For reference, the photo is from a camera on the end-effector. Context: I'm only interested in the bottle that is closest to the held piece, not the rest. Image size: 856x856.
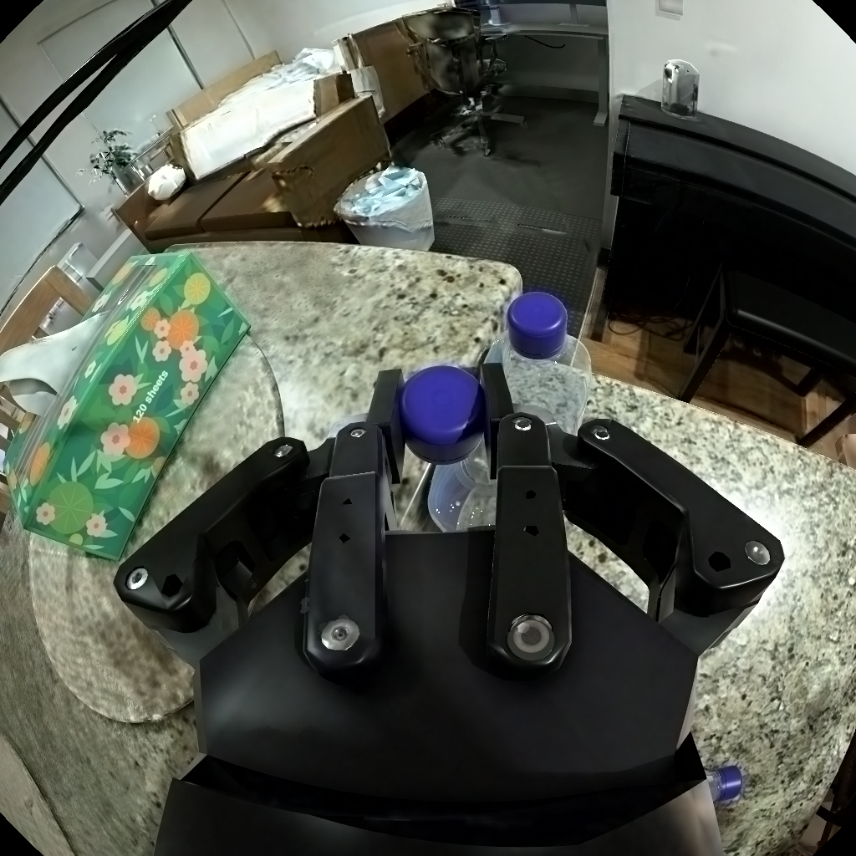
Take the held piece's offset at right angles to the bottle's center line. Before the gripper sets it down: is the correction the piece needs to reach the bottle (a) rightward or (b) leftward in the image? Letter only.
a
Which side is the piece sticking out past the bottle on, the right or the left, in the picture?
left
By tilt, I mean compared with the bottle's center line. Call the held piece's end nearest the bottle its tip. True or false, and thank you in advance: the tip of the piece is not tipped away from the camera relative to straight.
False
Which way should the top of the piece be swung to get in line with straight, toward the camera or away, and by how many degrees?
Away from the camera, 2°
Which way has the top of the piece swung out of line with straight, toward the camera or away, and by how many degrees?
Toward the camera, 2°
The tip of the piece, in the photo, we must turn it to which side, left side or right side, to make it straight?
right
